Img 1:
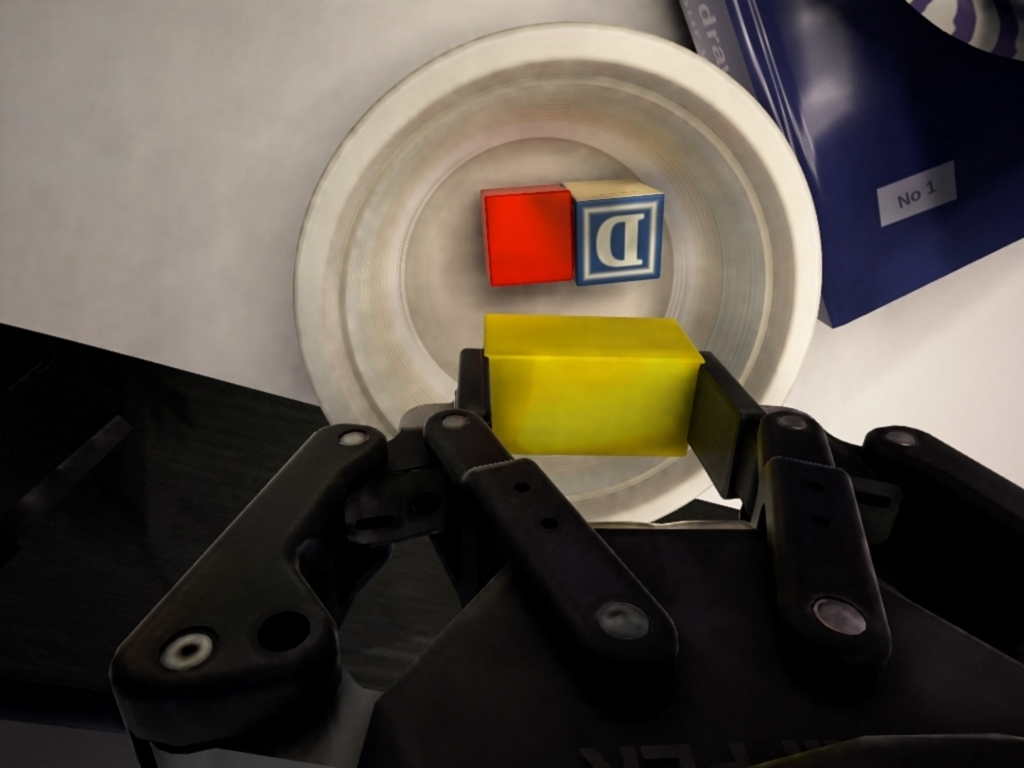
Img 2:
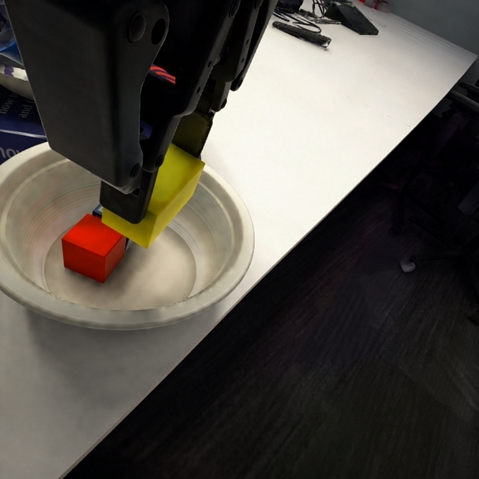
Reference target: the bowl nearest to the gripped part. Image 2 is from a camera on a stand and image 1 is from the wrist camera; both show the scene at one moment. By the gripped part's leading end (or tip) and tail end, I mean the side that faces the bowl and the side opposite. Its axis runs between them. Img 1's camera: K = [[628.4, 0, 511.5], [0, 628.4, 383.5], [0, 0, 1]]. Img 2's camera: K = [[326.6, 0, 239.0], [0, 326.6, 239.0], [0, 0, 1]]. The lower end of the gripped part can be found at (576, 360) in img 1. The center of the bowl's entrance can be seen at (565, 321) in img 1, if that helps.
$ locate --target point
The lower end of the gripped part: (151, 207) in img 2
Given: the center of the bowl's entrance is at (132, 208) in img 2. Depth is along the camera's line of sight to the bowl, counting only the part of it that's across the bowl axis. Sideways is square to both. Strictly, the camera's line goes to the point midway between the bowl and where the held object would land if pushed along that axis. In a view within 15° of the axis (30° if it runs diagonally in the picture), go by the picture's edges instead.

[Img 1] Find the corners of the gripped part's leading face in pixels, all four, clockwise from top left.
(484, 312), (675, 317), (660, 405), (482, 401)
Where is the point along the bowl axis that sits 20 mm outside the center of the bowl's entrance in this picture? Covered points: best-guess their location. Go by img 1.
(578, 341)
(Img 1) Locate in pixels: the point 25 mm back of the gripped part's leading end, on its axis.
(588, 401)
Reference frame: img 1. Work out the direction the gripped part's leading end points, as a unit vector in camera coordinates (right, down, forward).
[-0.03, -0.46, 0.89]
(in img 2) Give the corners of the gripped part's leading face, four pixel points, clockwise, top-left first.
(100, 222), (155, 172), (192, 195), (146, 250)
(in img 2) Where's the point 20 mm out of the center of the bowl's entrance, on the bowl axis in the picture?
(135, 182)
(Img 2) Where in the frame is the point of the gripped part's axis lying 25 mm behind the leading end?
(159, 177)
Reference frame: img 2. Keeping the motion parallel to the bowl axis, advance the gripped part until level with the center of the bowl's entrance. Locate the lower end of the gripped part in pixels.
(150, 214)
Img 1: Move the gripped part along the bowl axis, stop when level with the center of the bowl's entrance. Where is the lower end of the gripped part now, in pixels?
(572, 355)
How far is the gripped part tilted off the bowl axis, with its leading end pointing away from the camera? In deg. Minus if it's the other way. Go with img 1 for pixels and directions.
-3
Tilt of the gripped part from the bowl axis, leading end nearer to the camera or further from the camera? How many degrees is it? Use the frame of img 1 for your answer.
Nearer, 3°
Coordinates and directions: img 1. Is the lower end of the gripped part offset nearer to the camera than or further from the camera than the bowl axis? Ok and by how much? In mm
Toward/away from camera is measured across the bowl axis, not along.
Further, 10.3 mm
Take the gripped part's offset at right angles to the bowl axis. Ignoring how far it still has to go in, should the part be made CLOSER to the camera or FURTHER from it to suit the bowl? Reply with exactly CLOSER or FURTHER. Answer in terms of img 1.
CLOSER
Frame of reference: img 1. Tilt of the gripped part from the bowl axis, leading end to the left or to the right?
Right
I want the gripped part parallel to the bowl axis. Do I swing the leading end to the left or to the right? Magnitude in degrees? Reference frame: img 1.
Left, 6°
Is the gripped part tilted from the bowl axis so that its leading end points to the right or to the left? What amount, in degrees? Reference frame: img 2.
Left, 4°
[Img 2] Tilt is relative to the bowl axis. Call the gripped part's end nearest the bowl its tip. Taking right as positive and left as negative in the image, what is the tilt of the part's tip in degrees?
-4°
